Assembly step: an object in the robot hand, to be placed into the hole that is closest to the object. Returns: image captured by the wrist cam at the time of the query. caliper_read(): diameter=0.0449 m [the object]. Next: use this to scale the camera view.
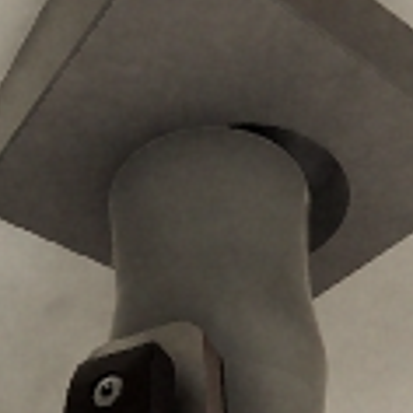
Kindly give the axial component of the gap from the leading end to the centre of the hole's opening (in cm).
0.23 cm

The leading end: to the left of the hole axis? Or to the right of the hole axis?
left

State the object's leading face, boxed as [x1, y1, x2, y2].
[109, 126, 309, 274]

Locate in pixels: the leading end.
x=208, y=208

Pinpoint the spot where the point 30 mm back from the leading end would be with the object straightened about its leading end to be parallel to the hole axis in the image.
x=209, y=320

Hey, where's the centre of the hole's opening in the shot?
x=240, y=206

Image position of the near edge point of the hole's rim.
x=240, y=123

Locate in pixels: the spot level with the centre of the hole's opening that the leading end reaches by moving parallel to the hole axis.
x=208, y=200

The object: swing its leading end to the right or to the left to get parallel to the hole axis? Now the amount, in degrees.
right, 1°

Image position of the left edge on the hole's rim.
x=134, y=210

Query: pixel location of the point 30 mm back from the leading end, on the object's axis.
x=212, y=313

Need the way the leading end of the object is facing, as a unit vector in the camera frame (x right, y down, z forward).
[0.01, -0.66, 0.75]
